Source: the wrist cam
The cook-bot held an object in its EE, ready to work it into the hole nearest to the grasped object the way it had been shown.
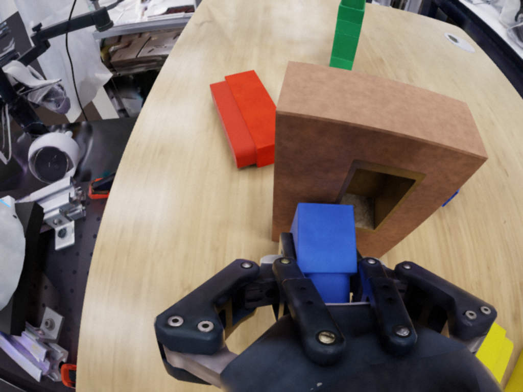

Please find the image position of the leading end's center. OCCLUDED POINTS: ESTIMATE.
(316, 223)

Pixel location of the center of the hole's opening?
(367, 204)

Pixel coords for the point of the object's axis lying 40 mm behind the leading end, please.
(316, 284)

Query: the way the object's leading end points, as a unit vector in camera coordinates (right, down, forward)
[0.06, -0.90, 0.43]

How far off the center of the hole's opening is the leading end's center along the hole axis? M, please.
0.005 m

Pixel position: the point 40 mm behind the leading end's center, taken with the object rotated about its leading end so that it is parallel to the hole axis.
(307, 283)

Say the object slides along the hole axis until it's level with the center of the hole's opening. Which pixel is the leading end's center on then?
(317, 216)

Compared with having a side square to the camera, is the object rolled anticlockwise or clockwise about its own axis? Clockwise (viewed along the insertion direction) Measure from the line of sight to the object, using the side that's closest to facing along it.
Clockwise

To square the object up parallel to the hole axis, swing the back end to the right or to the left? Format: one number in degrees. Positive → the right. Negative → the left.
-7

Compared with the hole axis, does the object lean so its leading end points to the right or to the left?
Left

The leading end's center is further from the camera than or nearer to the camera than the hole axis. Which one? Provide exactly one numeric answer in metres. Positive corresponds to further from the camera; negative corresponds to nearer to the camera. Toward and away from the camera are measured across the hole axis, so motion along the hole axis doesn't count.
0.020

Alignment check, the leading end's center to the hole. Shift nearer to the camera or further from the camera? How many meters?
Nearer, 0.020 m

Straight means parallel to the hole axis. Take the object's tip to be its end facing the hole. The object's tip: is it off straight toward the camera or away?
Toward, by 6°.

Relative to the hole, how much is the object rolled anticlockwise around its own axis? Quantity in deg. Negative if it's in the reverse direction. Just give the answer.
-1
